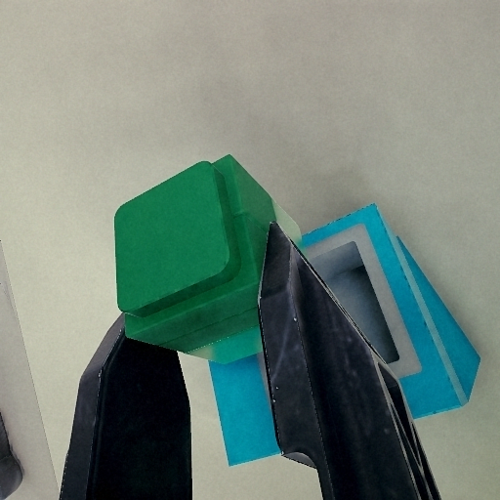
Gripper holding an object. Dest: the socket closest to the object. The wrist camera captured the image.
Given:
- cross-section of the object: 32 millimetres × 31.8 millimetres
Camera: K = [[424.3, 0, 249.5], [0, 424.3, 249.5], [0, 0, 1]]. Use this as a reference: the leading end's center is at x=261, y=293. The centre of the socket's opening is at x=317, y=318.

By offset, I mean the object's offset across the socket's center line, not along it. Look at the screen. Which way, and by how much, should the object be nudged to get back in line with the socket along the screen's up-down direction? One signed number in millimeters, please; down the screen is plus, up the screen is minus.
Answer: +0.7 mm

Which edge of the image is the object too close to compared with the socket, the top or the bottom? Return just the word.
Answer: top

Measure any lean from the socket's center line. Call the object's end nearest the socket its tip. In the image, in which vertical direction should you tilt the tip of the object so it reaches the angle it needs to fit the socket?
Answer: Up

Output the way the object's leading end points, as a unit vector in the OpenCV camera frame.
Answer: [0.47, 0.36, 0.80]

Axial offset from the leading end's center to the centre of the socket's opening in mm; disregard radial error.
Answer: 19.1 mm

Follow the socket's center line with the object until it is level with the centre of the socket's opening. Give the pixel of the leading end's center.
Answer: x=288, y=304

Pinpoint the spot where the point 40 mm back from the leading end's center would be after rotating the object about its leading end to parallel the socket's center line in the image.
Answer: x=172, y=258

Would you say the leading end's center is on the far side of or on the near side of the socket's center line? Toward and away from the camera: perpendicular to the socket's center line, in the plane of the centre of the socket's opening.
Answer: far side

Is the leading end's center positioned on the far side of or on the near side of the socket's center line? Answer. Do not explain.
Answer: far side

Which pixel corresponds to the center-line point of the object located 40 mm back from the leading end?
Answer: x=173, y=240

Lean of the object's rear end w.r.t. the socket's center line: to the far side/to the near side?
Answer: far side
